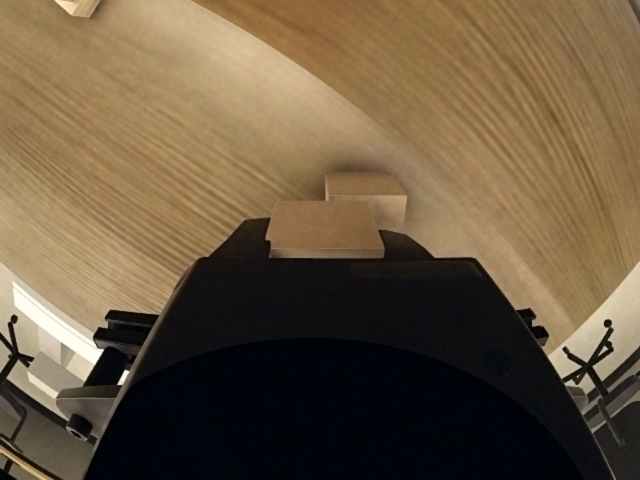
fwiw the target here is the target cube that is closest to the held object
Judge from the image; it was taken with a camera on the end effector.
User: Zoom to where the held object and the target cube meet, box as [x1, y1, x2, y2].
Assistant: [180, 50, 480, 350]
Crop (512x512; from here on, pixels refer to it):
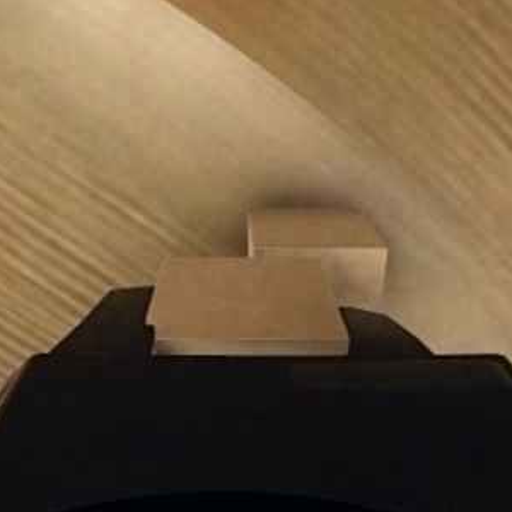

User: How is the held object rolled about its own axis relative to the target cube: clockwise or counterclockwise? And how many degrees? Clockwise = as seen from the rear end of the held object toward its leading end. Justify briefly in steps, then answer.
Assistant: Across its leading end, its midline runs from [167, 324] to [314, 324]
Matched to the target cube, that would run from [168, 325] to [314, 323]
So it's rolled about 1° clockwise
Final answer: 1 degree clockwise

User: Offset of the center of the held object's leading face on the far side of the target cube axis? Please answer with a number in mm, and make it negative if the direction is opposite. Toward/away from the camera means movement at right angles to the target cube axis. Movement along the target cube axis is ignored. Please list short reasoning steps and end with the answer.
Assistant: Leading end at [241, 324], target cube at [318, 309]
Gap along the axis ≈ 11.5 mm
Pushed straight on, it lands at [240, 297]
Its miss has a component of 26.3 px closer to the camera
Scale that way ≈ 4.11 px/mm
Offset = 26.3 / 4.11 = 6.4 mm
Final answer: -6.4

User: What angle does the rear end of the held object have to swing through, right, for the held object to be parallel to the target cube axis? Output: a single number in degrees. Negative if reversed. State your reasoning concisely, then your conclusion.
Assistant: Leading end at [241, 324]
10 mm back along its center line: [242, 352]
If it were straight, that would be at [242, 352]
The difference has a component of 0.5 px left
At about 5.63 px/mm, that's 0.5 / 5.63 = 0.1 mm
Its rear end leans asin(0.1 / 10) = 1° that way, so its leading end points right
Final answer: 1

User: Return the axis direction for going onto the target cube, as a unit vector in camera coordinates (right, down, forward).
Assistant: [-0.02, -0.50, 0.87]

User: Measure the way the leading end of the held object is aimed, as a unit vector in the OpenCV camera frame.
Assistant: [-0.01, -0.50, 0.86]
